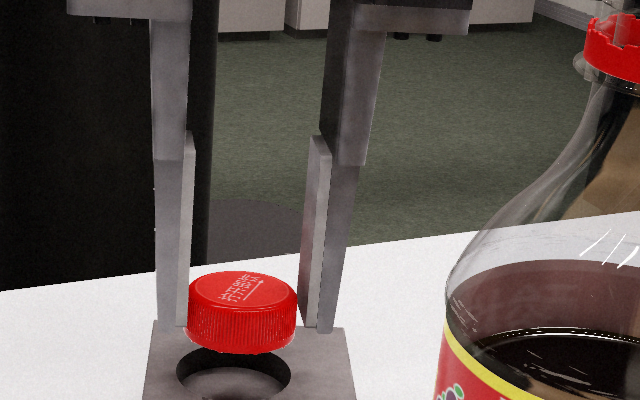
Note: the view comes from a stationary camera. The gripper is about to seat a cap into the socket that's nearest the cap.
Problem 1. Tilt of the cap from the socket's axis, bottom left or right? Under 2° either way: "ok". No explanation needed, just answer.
ok
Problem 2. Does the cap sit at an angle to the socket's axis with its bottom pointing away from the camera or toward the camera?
Toward
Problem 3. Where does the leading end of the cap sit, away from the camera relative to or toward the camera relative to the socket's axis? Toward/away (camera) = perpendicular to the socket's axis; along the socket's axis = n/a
Toward
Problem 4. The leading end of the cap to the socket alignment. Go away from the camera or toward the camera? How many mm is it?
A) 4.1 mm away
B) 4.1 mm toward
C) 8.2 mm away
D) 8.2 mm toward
A
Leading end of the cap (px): (239, 331)
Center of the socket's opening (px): (233, 371)
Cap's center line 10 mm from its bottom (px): (241, 297)
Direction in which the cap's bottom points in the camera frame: [-0.09, 0.95, 0.30]
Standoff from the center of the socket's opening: 14.6 mm
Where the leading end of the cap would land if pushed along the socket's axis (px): (236, 379)
